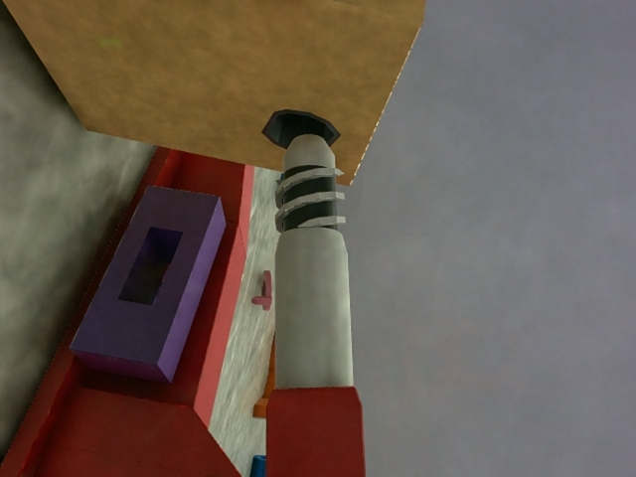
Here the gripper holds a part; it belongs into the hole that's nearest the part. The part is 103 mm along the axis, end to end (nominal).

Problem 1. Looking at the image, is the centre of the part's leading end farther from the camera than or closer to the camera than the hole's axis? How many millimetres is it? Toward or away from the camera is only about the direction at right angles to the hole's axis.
5 mm closer
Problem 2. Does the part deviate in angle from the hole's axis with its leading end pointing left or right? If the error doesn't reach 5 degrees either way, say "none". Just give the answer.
left
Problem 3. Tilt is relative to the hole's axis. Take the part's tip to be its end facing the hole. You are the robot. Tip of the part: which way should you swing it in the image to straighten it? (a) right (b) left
a
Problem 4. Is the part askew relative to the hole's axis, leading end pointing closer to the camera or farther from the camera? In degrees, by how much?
1.7 degrees closer
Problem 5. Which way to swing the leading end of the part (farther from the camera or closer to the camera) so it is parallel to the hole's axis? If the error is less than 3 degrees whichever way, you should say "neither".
neither
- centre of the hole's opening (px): (300, 133)
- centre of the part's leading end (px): (308, 140)
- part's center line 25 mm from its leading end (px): (311, 255)
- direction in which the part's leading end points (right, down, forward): [-0.03, -0.96, 0.27]
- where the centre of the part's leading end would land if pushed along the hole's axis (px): (311, 123)
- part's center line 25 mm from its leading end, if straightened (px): (285, 251)
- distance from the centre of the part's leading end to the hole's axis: 6 mm
